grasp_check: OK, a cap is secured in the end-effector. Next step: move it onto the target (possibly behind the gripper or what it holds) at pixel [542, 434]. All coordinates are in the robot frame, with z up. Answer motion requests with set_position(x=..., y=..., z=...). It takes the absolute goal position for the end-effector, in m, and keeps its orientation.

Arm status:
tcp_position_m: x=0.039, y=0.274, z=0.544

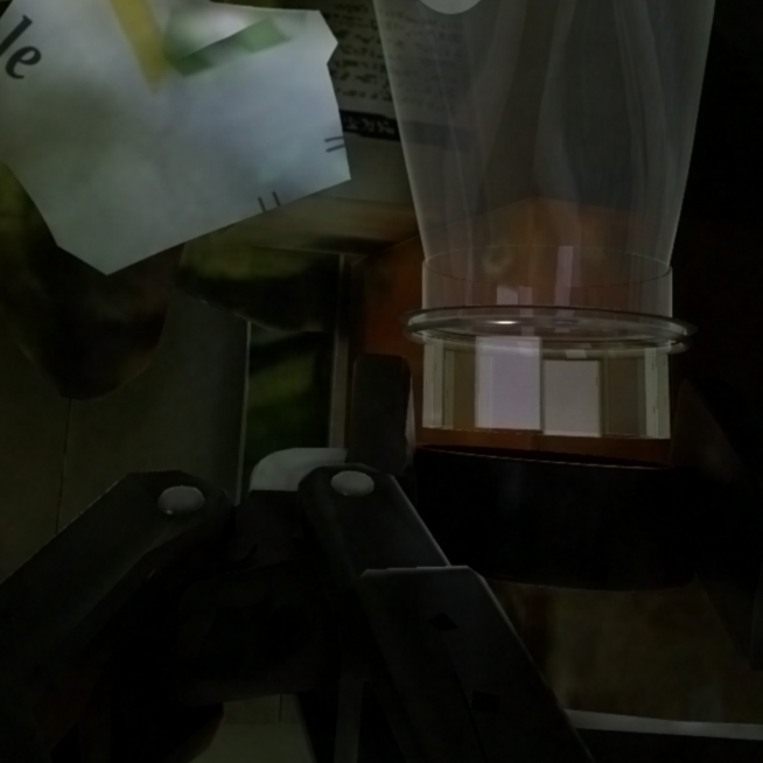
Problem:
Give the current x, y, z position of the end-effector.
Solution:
x=0.039, y=0.274, z=0.544
